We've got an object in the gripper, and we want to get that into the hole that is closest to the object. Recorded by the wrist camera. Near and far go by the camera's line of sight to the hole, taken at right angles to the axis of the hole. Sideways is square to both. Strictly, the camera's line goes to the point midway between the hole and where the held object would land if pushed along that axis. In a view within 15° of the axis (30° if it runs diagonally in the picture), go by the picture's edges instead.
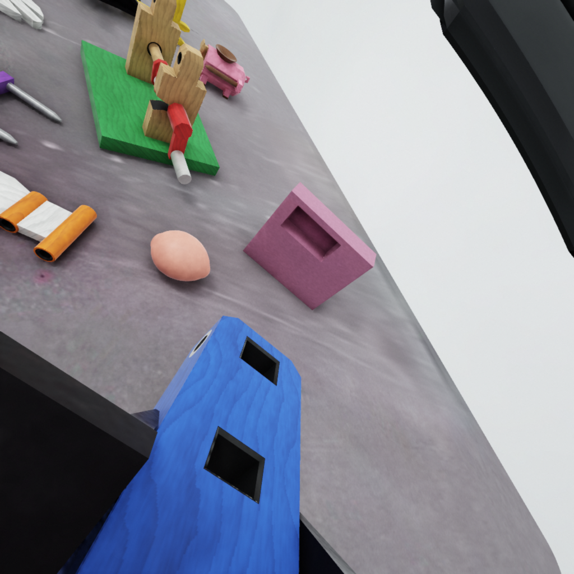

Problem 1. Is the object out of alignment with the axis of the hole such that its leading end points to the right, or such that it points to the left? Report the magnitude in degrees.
Left, 7.3°
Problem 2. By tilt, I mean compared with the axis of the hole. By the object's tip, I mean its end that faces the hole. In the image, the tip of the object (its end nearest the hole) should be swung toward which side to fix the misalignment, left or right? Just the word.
right
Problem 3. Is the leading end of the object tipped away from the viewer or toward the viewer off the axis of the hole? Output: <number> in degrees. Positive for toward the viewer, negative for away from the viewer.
-22.1
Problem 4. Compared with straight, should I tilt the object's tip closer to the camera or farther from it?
Closer to the camera.
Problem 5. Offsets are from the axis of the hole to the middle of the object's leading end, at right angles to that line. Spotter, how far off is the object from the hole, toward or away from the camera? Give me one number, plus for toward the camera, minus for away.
+11 mm
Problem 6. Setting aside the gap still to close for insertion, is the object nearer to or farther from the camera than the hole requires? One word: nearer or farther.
nearer
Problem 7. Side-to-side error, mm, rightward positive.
6 mm
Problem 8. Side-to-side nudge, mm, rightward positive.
-6 mm
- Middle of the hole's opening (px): (310, 235)
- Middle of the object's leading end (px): (249, 354)
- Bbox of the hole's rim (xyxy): [280, 205, 341, 262]
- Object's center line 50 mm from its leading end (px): (229, 423)
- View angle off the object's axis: 35.8°
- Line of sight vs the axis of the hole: 31.1°
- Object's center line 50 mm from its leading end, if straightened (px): (202, 438)
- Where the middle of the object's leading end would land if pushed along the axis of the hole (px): (320, 230)
